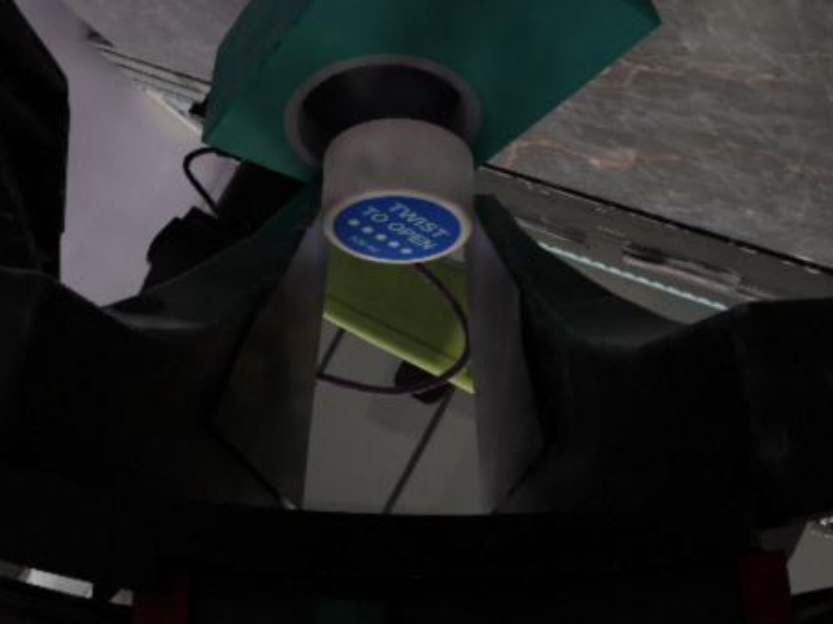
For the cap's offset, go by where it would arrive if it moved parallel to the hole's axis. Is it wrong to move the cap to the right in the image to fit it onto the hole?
Yes
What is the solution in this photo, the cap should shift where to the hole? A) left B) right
A
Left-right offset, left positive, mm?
-3 mm
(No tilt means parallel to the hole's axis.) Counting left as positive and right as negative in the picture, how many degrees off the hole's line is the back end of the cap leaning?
4°
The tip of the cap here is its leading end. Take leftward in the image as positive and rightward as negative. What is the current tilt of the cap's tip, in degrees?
-4°
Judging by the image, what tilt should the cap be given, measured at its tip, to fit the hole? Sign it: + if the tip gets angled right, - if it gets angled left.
-4°
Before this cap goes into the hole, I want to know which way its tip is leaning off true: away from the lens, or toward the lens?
Toward the lens
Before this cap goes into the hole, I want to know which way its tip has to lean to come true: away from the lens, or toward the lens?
Away from the lens
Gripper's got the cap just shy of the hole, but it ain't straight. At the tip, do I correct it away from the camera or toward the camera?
Away
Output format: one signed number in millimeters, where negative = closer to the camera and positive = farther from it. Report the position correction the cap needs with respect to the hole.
-11
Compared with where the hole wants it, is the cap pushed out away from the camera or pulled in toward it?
Pushed out
